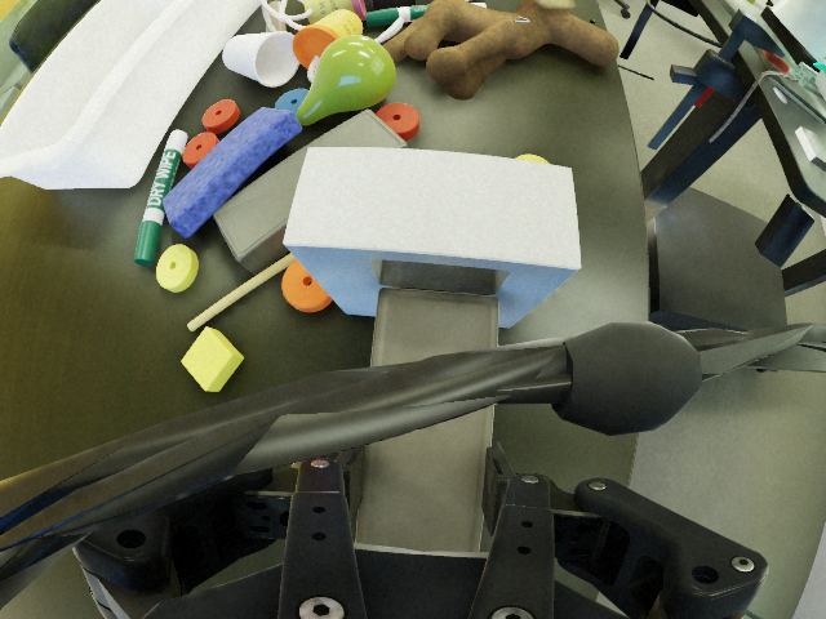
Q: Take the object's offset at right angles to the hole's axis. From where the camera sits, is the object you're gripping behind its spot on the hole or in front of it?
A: Behind
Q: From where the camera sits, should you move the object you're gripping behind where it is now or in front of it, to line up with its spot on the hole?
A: In front
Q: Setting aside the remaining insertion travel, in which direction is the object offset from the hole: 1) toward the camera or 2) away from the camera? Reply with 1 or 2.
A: 2
